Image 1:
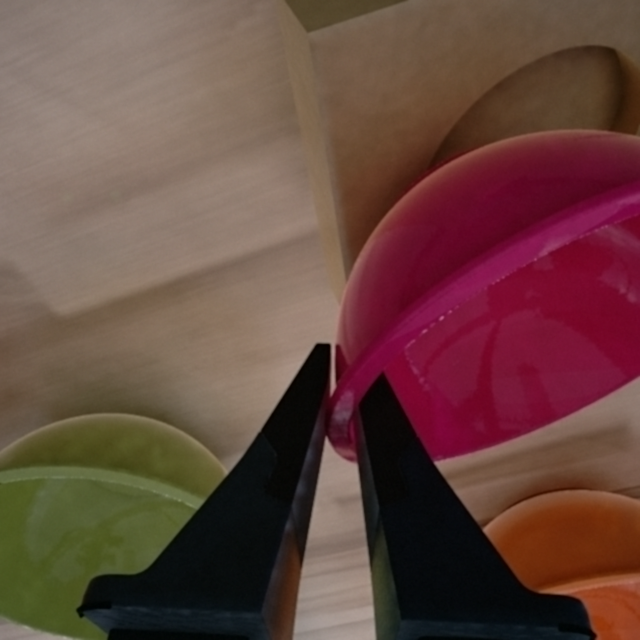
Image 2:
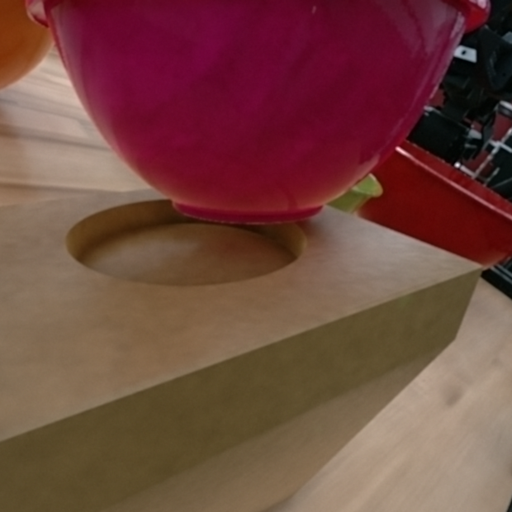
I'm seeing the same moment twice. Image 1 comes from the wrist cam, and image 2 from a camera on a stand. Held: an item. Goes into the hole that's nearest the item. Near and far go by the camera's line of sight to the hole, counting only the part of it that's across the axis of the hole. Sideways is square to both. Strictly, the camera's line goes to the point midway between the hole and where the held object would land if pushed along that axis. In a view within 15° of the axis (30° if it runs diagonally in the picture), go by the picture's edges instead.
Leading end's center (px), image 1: (459, 214)
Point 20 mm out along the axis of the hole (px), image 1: (570, 210)
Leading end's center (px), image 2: (247, 204)
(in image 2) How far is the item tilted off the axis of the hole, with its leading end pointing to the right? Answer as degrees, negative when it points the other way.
1
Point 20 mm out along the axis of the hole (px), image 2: (187, 163)
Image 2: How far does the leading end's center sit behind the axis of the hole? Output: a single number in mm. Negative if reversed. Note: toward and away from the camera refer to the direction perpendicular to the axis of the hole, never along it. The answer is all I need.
16.6
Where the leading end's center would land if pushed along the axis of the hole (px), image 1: (453, 206)
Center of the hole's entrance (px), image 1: (530, 167)
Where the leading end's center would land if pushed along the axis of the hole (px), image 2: (247, 215)
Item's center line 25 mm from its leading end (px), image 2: (250, 122)
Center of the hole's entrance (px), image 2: (189, 231)
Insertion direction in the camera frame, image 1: [-0.34, -0.74, 0.58]
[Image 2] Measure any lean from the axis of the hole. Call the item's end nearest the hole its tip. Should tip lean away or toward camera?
away
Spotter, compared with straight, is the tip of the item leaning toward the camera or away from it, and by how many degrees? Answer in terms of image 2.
Toward the camera, 4°
